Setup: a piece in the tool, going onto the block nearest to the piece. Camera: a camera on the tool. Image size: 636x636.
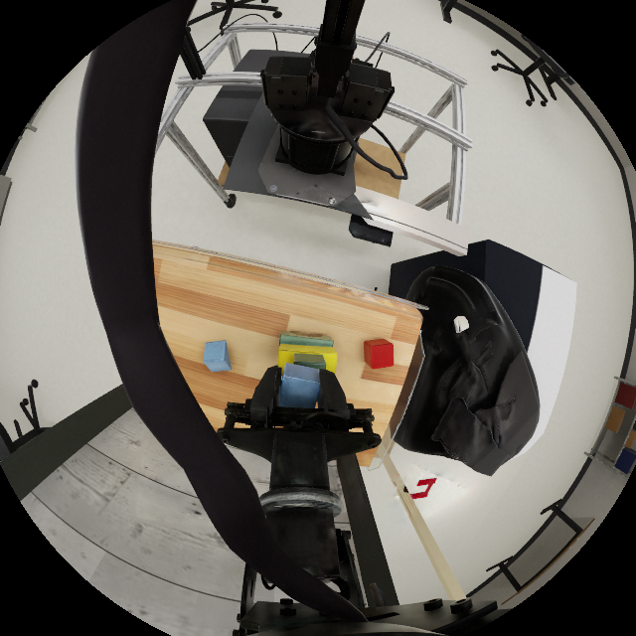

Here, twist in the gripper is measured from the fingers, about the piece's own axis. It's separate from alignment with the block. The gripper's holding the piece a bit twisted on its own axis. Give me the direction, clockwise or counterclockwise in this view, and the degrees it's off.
Clockwise, 9.0°
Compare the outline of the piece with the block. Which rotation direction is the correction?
Counterclockwise
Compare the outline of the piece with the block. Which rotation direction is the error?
Clockwise
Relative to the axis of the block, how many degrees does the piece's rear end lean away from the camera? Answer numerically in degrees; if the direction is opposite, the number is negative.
1.0
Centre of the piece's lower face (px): [298, 380]
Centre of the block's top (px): [308, 378]
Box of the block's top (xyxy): [291, 361, 326, 393]
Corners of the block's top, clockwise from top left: [293, 361], [326, 363], [323, 393], [291, 392]
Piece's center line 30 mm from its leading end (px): [298, 395]
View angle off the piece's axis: 22.2°
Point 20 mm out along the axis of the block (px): [310, 386]
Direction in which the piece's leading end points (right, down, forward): [-0.08, -0.13, 0.99]
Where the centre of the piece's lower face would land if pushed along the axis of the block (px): [298, 378]
